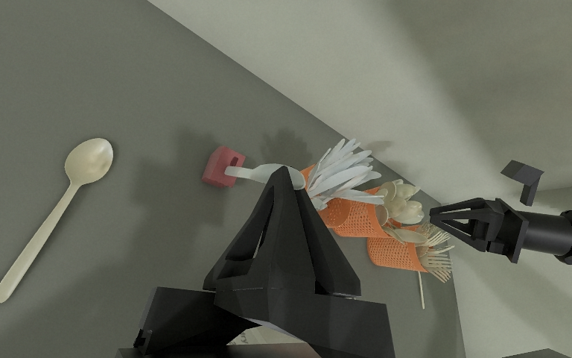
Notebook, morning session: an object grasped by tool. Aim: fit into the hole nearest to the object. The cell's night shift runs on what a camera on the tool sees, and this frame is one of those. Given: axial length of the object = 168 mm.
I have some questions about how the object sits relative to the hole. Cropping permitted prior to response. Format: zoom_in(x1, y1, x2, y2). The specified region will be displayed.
zoom_in(160, 110, 260, 210)
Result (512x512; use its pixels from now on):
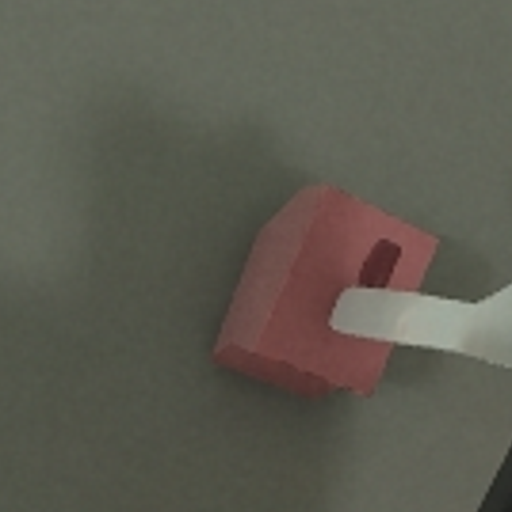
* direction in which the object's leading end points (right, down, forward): [-0.51, -0.08, 0.86]
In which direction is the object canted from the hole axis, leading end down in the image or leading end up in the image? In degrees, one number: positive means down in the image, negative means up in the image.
1
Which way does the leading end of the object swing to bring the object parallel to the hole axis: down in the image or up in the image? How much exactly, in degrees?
up, 1°
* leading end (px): (339, 308)
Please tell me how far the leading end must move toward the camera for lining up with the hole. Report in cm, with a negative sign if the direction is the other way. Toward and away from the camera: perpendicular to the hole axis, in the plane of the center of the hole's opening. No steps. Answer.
-0.85
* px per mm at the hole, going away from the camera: 4.0
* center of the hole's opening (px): (377, 269)
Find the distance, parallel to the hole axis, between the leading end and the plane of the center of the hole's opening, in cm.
Hard to tell from this far: about 0.00 to 1.20 cm. A closer look would settle it.
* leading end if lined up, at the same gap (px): (380, 270)
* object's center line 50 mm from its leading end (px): (403, 318)
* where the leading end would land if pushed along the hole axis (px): (337, 307)
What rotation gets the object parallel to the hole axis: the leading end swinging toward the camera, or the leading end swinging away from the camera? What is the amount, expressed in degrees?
0°
